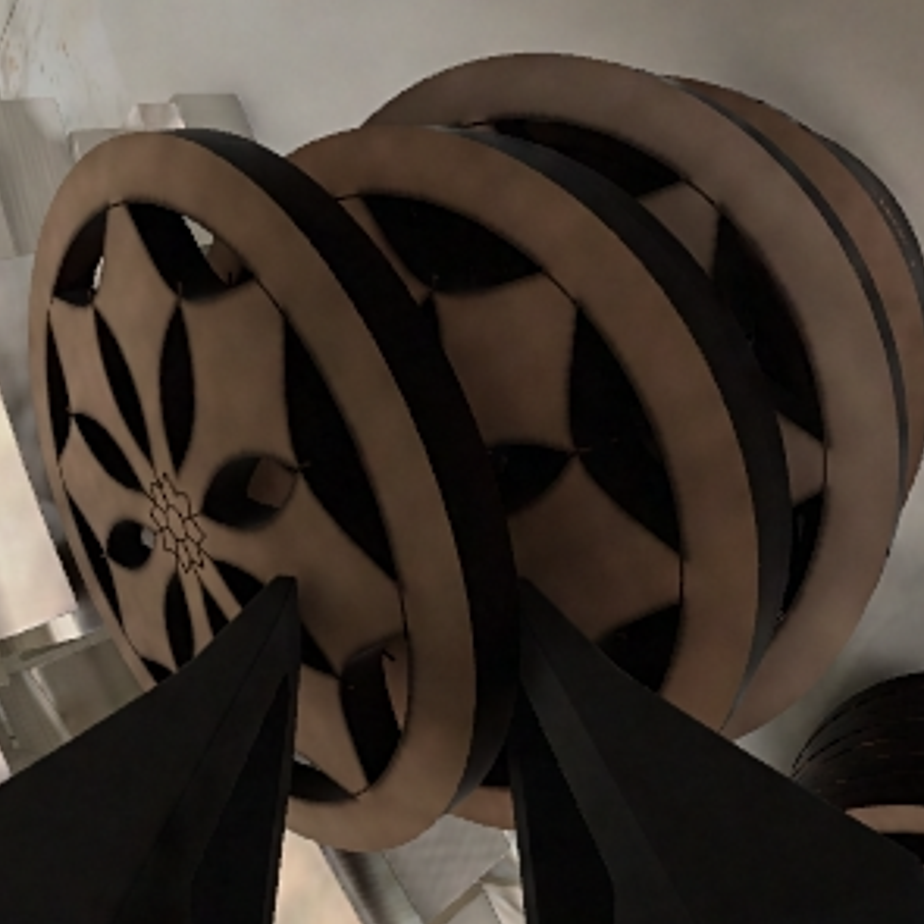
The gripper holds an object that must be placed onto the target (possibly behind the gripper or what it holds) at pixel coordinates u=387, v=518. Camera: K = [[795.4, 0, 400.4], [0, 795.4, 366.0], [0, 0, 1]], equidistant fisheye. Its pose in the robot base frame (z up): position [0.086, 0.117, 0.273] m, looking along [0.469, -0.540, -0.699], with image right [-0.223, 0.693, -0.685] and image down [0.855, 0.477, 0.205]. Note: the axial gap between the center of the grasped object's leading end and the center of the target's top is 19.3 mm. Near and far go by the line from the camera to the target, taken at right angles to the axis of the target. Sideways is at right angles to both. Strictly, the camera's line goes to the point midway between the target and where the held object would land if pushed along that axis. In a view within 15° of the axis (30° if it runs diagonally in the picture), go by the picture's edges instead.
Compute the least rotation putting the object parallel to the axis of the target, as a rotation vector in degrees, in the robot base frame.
[0, -2, 0]
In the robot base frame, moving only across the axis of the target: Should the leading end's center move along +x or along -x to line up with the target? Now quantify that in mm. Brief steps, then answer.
Move down in the image ≈ 13.7 mm, along [0.63, 0.77, 0.00]
Move farther from the camera ≈ -20.2 mm, along [0.77, -0.63, 0.00]
x: 13.7 × 0.63 + -20.2 × 0.77 = -6.9 mm
Answer: -x, 6.9 mm
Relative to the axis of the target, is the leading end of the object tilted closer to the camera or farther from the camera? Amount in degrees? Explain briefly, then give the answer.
If it were straight, the object would be seen about 61° from end-on
It's seen about 62° from end-on
Its rear end leans 62 - 61 = 1° farther from the camera, so its leading end points closer to the camera
Answer: Closer, 1 degree
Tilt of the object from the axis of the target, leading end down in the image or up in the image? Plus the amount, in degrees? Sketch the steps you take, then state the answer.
Leading end at (219, 506)
10 mm back along its center line: (174, 524)
If it were straight, that would be at (174, 523)
The difference has a component of 1.2 px down in the image
At about 5.6 px/mm, that's 1.2 / 5.6 = 0.2 mm
Its rear end leans asin(0.2 / 10) = 1° that way, so its leading end points up in the image
Answer: Up, 1 degree
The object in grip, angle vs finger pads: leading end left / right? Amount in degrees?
Right, 44 degrees
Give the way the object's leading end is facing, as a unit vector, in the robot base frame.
[-0.03, 0.00, -1.00]
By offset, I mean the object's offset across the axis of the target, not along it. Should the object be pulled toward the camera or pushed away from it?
pulled
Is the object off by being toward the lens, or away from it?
Away from the lens, 20.2 mm.
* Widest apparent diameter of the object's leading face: 734 px
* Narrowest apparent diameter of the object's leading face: 387 px
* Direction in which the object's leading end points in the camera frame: [0.69, -0.23, 0.69]
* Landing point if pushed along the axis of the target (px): (299, 476)
